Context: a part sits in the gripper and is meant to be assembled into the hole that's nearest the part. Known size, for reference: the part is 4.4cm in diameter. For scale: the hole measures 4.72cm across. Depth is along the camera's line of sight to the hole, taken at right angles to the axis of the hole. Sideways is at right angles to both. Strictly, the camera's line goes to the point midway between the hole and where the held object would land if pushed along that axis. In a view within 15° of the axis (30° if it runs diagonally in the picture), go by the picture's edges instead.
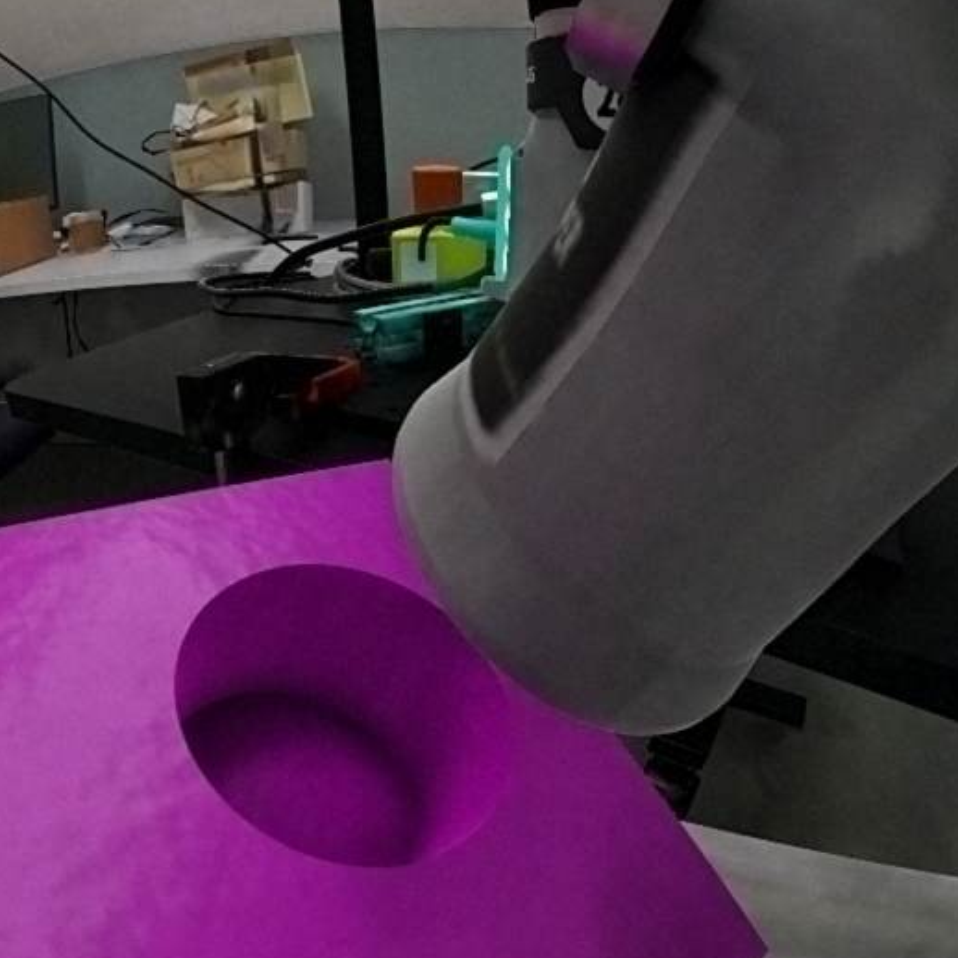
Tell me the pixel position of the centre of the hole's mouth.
[354, 696]
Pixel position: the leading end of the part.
[581, 540]
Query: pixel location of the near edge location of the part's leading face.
[503, 684]
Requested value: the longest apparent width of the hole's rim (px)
355 px
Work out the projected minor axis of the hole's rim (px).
283 px
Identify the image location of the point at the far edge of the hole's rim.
[428, 600]
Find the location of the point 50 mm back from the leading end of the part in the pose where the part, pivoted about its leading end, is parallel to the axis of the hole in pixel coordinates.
[834, 84]
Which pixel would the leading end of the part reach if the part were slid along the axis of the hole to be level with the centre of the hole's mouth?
[447, 720]
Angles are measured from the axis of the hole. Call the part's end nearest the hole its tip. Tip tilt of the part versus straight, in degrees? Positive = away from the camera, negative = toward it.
+5.3°
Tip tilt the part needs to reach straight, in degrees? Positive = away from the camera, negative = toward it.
-5.3°
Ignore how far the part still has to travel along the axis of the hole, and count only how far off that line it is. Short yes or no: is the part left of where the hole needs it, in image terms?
No
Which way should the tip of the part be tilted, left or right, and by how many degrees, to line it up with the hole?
Right, 6.4 degrees
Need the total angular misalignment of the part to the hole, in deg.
8.4°
